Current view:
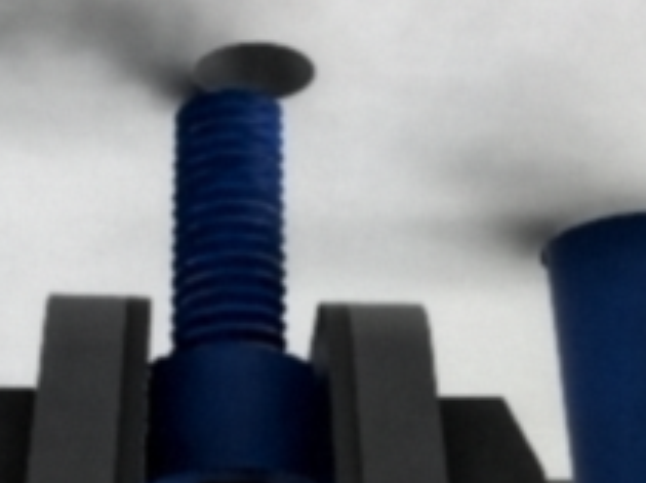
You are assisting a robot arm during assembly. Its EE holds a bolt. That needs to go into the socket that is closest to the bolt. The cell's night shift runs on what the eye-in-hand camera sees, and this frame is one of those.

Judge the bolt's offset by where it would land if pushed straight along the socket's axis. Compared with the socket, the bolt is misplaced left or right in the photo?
Left
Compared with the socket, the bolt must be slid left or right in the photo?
Right
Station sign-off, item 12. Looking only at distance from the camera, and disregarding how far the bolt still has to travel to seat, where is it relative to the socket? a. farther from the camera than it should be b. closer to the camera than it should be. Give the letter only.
a
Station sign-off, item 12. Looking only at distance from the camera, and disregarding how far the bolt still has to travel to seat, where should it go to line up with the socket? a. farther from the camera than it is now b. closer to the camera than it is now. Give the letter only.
b
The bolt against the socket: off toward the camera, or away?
away
